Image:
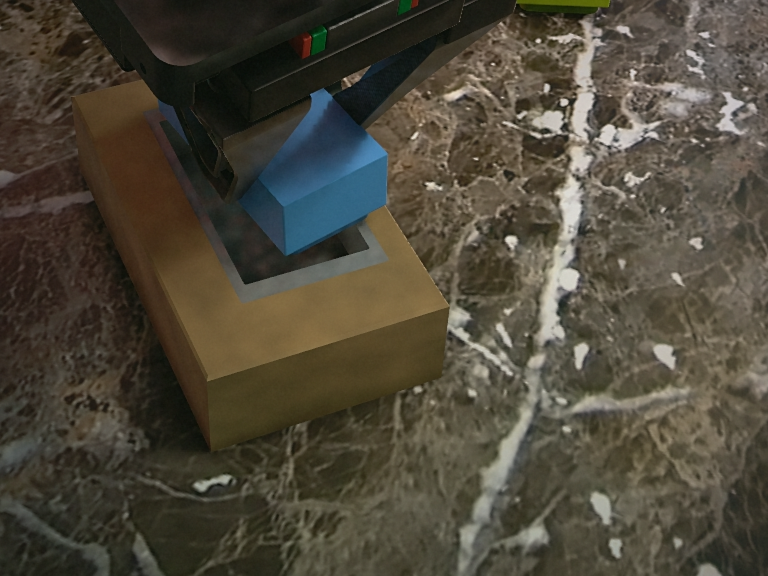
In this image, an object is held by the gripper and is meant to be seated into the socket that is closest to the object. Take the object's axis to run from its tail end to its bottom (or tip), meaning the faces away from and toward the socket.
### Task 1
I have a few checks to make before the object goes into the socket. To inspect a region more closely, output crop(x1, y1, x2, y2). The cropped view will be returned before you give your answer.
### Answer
crop(0, 0, 410, 410)
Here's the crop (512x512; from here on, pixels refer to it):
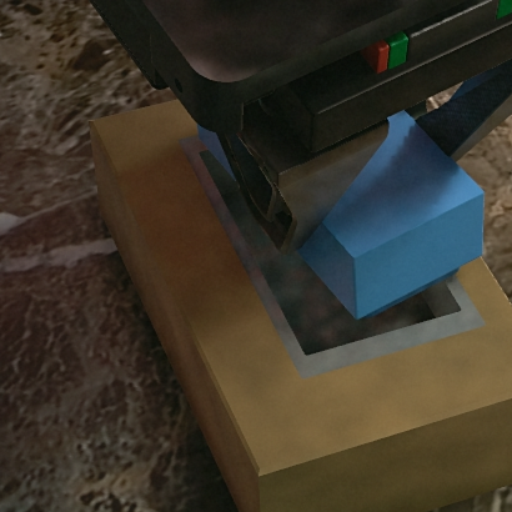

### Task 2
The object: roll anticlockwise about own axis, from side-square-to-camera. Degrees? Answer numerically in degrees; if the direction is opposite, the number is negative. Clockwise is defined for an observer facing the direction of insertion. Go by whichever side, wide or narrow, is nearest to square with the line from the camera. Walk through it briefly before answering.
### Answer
Across its bottom, its midline runs from [285, 237] to [389, 186]
Square to the camera, that would run from [276, 214] to [399, 207]
So it's rolled about 30° anticlockwise
Answer: +30

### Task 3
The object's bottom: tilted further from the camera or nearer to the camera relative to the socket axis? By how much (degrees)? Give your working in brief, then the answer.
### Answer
If it were straight, the object would be seen about 47° from end-on
It's seen about 44° from end-on
Its tail end leans 47 - 44 = 3° nearer to the camera, so its bottom points further from the camera
Answer: Further, 3°

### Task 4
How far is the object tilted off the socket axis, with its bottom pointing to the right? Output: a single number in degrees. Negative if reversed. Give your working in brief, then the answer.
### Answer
Bottom at [338, 211]
10 mm back along its center line: [336, 178]
If it were straight, that would be at [337, 176]
The difference has a component of 1.8 px to the left
At about 4.77 px/mm, that's 1.8 / 4.77 = 0.4 mm
Its tail end leans asin(0.4 / 10) = 2° that way, so its bottom points to the right
Answer: +2

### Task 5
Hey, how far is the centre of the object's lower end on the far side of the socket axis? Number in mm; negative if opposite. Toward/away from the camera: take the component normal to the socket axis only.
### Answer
+3.5

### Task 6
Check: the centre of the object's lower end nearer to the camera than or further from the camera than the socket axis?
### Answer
Further

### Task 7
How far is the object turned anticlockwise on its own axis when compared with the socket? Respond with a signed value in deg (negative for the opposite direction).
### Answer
+11

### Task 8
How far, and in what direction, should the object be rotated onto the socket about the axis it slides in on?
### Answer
11 degrees clockwise

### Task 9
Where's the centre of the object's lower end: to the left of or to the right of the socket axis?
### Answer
Right

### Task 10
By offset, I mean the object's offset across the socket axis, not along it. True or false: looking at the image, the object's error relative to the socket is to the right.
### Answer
True

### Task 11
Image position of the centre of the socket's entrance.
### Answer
[325, 228]

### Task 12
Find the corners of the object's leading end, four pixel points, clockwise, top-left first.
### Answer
[215, 156], [317, 109], [467, 269], [360, 323]

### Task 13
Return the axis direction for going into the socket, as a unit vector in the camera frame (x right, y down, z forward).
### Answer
[-0.05, 0.68, 0.73]

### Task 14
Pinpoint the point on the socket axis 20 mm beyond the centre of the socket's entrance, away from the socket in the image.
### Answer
[324, 157]

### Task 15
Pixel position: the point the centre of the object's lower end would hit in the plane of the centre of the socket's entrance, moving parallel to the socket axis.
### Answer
[338, 217]
